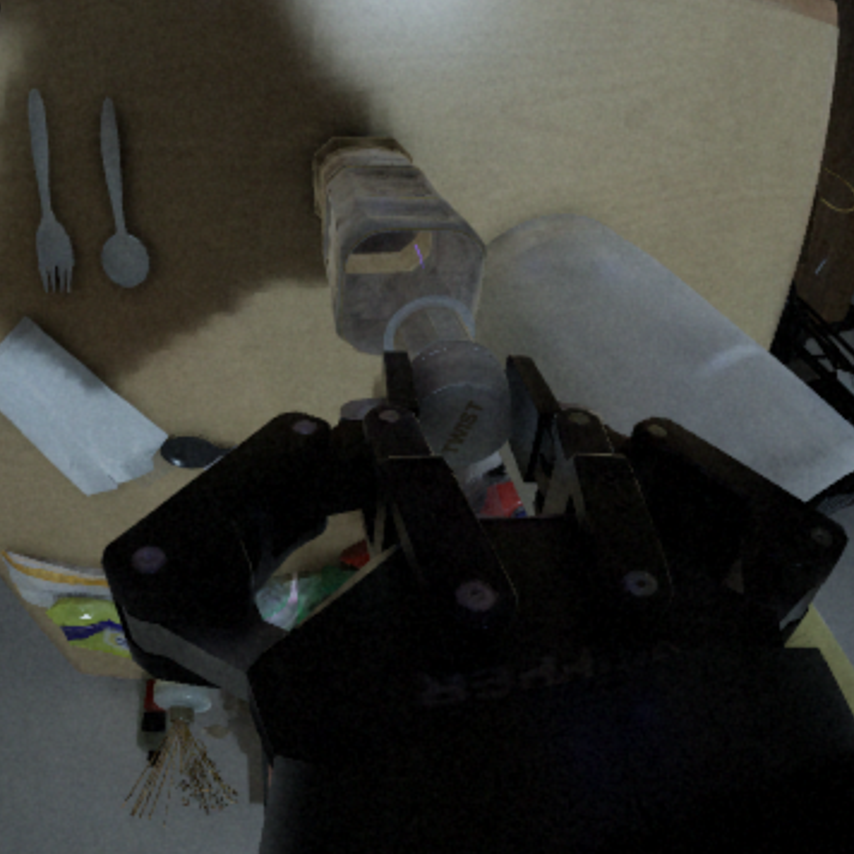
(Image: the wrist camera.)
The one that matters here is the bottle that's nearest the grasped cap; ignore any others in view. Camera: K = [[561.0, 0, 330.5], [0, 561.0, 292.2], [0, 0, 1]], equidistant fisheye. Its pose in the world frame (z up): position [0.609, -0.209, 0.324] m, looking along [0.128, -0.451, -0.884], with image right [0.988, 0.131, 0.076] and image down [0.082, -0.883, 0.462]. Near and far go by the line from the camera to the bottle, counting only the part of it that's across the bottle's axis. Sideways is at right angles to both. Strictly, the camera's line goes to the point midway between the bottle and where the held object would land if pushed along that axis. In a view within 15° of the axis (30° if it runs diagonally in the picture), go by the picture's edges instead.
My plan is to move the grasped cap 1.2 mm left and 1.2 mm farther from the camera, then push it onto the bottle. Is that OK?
Not yet. That move goes the wrong way. Tilt the grasped cap's rear end 6.4° right and 6.0° farther from the camera, pivoting on its leading end. Shift the grasped cap 1.2 mm left and 1.2 mm closer to the camera. Then guide it straight on.
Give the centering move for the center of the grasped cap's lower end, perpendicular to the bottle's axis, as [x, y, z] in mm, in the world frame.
[-1.6, 0.4, 0.0]
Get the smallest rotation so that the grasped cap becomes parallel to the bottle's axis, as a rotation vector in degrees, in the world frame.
[2, 9, 0]
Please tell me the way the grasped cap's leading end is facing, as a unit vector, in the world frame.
[0.15, -0.03, -0.99]
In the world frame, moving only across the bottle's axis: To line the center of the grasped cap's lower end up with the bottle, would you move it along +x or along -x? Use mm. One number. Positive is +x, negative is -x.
-1.6
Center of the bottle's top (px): (444, 371)
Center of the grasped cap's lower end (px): (454, 385)
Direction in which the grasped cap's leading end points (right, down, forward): [0.07, -0.42, 0.91]
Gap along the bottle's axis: 6.4 mm
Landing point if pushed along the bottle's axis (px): (448, 373)
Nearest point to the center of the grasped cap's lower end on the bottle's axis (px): (449, 383)
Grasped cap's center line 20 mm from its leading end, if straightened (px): (471, 427)
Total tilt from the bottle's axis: 8.8°
